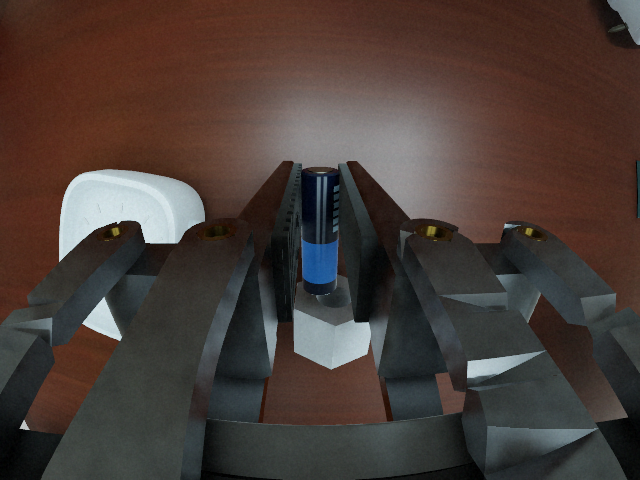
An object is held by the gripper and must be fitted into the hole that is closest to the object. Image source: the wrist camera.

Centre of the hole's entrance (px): (334, 296)
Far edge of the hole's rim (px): (334, 286)
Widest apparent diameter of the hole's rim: 36 px
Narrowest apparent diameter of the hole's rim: 21 px
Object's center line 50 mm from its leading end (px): (320, 169)
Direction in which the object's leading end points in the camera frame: [-0.01, 0.90, 0.43]
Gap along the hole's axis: 3.4 mm
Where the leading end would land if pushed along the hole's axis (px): (319, 295)
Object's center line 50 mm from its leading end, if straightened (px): (325, 170)
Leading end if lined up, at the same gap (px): (334, 290)
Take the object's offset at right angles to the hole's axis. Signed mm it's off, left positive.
6.4 mm
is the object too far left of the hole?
yes
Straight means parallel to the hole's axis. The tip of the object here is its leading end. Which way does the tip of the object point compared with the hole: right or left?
Right
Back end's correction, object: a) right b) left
a
